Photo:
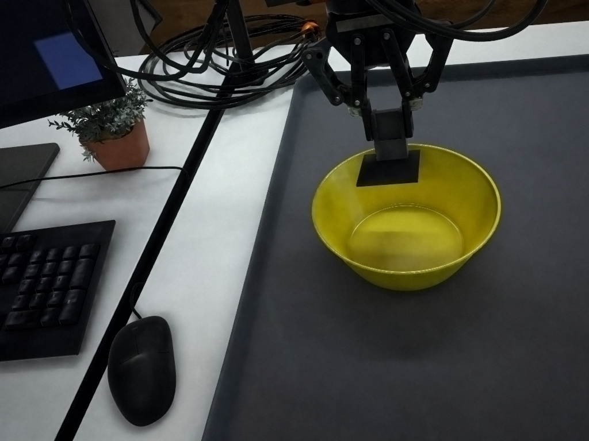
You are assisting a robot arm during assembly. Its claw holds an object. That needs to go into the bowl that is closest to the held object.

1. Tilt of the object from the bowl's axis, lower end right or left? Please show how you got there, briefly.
Lower end at (389, 171)
50 mm back along its center line: (383, 123)
If it were straight, that would be at (387, 130)
The difference has a component of 3.4 px left
At about 1.09 px/mm, that's 3.4 / 1.09 = 3.1 mm
Its back end leans asin(3.1 / 50) = 4° that way, so its lower end points right
Answer: Right

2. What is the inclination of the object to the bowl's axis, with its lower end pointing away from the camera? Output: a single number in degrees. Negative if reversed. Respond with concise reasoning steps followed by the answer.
If it were straight, the object would be seen about 49° from end-on
It's seen about 66° from end-on
Its back end leans 66 - 49 = 17° away from the camera, so its lower end points toward the camera
Answer: -17

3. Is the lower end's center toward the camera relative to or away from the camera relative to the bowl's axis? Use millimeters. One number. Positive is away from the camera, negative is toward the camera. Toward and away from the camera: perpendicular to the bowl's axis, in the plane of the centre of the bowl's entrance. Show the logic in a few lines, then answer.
Lower end at (389, 171), bowl at (402, 200)
Gap along the axis ≈ 11.8 mm
Pushed straight in, it lands at (390, 180)
Its miss has a component of 21.3 px away from the camera
Scale that way ≈ 0.69 px/mm
Offset = 21.3 / 0.69 = 30.9 mm
Answer: 30.9
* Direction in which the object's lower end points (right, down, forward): [0.20, 0.86, 0.46]
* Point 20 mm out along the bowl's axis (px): (401, 185)
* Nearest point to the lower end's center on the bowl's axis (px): (402, 191)
